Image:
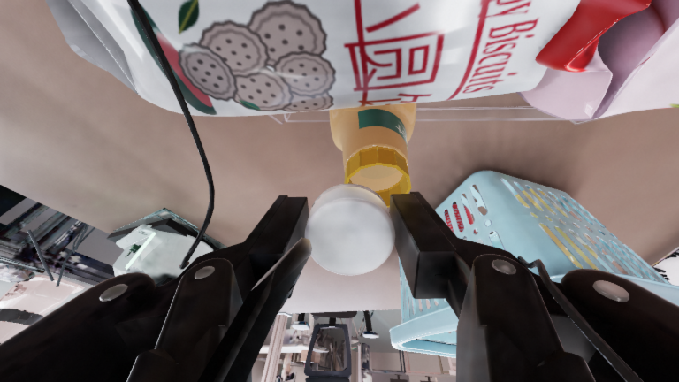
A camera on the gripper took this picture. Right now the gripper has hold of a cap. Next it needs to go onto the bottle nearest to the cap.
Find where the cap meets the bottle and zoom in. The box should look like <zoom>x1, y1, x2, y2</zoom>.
<zoom>260, 100, 470, 310</zoom>
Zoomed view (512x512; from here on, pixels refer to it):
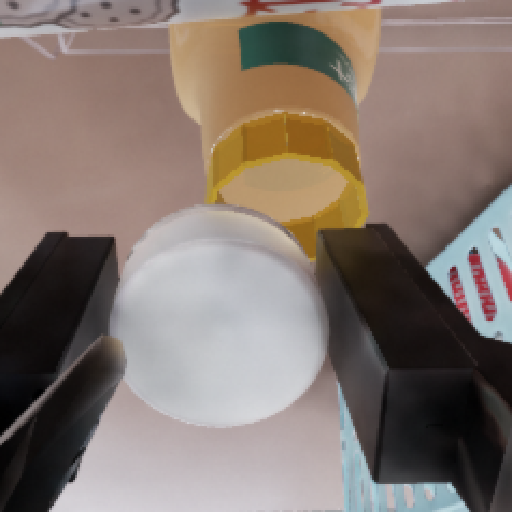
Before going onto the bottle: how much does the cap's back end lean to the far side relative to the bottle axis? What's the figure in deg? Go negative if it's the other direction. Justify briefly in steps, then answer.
If it were straight, the cap would be seen about 55° from end-on
It's seen about 29° from end-on
Its back end leans 55 - 29 = 26° to the near side, so its leading end points to the far side
=> -26
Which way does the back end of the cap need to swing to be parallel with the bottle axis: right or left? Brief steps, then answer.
Leading end at (217, 294)
10 mm back along its center line: (217, 320)
If it were straight, that would be at (215, 337)
The difference has a component of 3.5 px right
At about 5.36 px/mm, that's 3.5 / 5.36 = 0.7 mm
Its back end leans asin(0.7 / 10) = 4° that way, so its leading end points left
=> Left
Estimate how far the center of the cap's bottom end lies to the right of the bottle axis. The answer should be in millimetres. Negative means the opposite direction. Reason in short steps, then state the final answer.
Leading end at (217, 294), bottle at (284, 215)
Gap along the axis ≈ 13.3 mm
Pushed straight on, it lands at (218, 244)
Its miss has a component of 66.5 px left
Scale that way ≈ 4.73 px/mm
Offset = 66.5 / 4.73 = 14.1 mm
=> -14.1
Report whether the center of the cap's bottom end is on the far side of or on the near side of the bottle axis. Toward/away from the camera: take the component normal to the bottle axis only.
Far side
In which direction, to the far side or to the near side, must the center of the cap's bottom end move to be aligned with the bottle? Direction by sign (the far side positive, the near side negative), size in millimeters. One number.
-8.5
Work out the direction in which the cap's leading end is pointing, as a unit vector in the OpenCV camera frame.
[0.03, -0.35, 0.94]
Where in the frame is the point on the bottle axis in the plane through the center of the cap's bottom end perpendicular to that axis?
(289, 267)
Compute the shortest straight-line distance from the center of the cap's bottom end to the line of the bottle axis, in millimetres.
16.4 mm
